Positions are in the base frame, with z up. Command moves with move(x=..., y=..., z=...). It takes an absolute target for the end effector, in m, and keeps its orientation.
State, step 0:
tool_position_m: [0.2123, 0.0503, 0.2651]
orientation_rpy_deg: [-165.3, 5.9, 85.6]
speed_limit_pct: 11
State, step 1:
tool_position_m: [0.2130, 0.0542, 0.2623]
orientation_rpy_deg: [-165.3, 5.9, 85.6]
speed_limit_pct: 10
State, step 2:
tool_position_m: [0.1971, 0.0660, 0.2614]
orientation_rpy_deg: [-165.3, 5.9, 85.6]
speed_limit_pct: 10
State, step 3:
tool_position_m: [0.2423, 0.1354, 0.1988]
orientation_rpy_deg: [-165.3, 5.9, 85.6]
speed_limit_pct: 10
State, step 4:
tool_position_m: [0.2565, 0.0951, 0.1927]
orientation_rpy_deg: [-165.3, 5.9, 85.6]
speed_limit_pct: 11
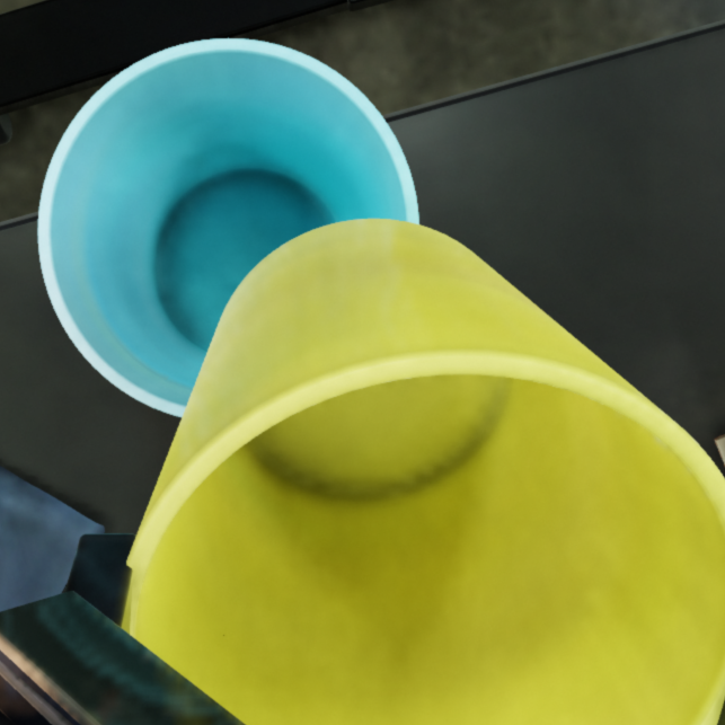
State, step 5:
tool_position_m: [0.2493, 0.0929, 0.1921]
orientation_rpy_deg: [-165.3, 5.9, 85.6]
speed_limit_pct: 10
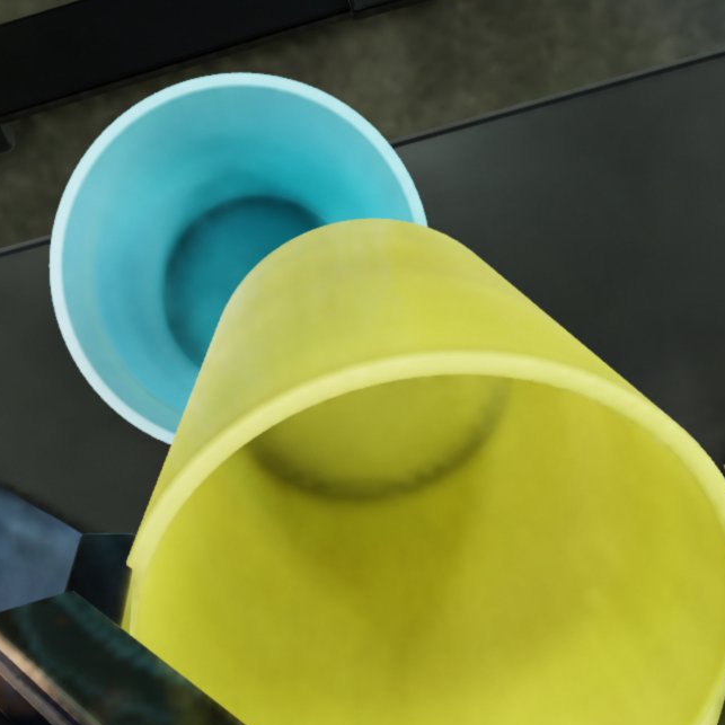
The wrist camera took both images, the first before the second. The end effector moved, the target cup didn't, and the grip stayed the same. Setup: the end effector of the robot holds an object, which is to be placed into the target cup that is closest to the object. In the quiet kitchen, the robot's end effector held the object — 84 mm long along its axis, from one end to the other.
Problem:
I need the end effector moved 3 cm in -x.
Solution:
move(x=0.2193, y=0.0929, z=0.1921)
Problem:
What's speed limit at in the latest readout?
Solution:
10%
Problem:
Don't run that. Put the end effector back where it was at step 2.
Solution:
move(x=0.1971, y=0.0660, z=0.2614)
